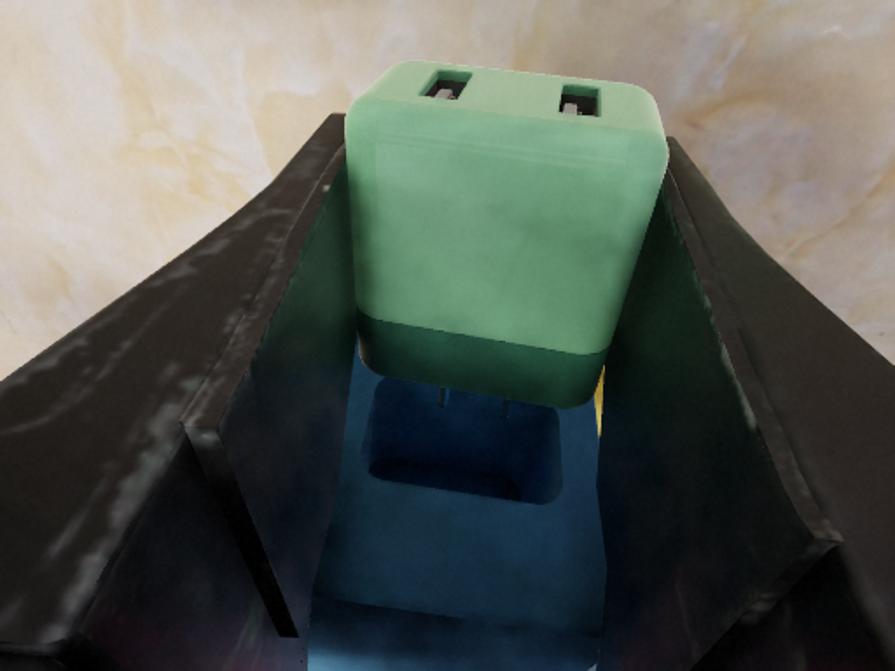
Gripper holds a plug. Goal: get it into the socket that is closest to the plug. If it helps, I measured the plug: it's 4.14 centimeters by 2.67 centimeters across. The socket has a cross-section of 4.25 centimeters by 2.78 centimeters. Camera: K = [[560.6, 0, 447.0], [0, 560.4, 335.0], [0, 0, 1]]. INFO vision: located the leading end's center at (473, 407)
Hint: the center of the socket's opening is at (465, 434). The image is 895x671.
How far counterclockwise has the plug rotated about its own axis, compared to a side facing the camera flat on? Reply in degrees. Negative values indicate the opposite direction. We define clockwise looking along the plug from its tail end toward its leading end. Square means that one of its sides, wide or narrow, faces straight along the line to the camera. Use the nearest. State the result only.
-4

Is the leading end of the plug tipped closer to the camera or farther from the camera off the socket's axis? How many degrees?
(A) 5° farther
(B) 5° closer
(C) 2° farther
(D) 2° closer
B

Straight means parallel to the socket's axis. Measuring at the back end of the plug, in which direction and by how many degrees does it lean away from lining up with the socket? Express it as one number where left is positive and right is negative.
+7°

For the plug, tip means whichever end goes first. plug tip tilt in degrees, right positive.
7

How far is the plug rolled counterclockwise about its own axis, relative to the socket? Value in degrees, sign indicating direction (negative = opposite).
-7

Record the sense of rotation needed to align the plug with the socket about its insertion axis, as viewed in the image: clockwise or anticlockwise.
anticlockwise

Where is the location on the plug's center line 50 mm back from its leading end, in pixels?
(501, 176)

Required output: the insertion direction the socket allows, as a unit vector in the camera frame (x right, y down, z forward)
[-0.15, 0.69, 0.71]

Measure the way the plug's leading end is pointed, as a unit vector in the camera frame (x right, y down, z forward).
[-0.05, 0.77, 0.64]

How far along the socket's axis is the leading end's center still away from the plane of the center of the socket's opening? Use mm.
9.8 mm

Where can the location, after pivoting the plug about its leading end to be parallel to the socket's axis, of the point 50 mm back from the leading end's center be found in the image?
(538, 197)

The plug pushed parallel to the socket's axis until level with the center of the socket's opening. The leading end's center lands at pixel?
(465, 434)

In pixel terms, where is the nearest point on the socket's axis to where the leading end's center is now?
(473, 407)

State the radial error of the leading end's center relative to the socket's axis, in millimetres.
0.1 mm
